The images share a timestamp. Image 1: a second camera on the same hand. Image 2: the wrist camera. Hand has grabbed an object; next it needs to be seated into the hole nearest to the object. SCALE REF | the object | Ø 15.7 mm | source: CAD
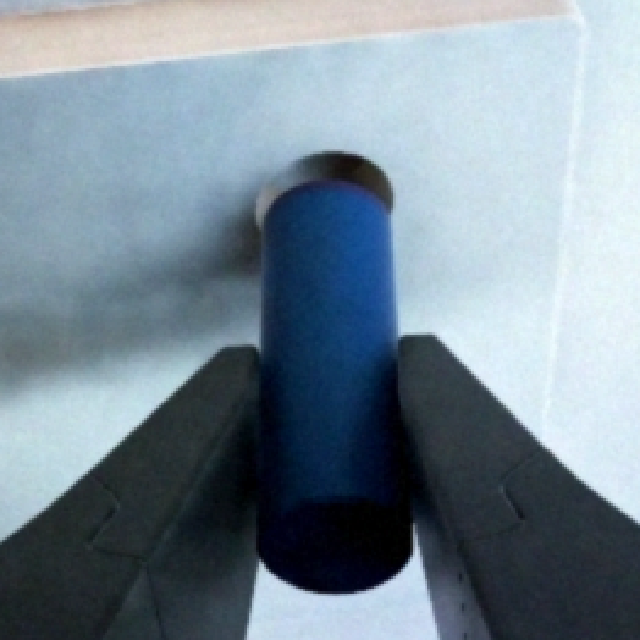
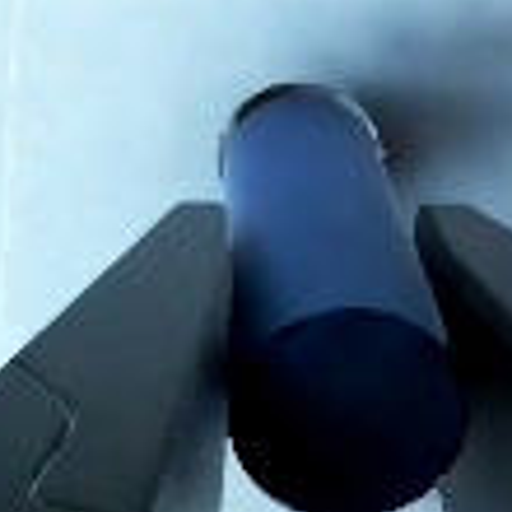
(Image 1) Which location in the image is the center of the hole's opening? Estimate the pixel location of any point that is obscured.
[324, 207]

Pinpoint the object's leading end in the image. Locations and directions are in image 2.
[301, 169]

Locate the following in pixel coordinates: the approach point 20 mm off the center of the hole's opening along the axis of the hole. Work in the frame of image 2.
[282, 236]

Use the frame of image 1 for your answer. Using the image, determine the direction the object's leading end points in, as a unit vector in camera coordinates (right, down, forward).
[0.05, -0.65, 0.75]

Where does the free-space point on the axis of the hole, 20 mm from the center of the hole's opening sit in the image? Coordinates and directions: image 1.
[352, 318]

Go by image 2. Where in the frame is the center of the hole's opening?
[300, 162]

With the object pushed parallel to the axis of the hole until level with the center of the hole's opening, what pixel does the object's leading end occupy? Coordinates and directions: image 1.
[322, 210]

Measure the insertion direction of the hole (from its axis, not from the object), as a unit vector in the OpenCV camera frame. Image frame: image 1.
[-0.09, -0.63, 0.77]

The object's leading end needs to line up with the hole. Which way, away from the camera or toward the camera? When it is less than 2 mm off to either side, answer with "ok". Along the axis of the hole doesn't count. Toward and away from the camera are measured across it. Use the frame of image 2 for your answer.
ok

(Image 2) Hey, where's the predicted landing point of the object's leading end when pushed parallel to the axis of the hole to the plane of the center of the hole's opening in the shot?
[303, 159]

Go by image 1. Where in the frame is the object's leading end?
[326, 226]

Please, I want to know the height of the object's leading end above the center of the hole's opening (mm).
3 mm

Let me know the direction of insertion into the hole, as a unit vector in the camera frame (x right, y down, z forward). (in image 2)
[0.13, -0.31, 0.94]

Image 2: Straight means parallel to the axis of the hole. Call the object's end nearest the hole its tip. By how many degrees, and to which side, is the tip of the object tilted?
8° to the left

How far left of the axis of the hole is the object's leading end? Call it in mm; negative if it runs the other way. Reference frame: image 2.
0

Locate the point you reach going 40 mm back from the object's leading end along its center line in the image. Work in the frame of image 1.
[333, 480]

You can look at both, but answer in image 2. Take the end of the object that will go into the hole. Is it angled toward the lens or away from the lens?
Away from the lens

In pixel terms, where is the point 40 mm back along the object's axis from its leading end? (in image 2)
[336, 356]
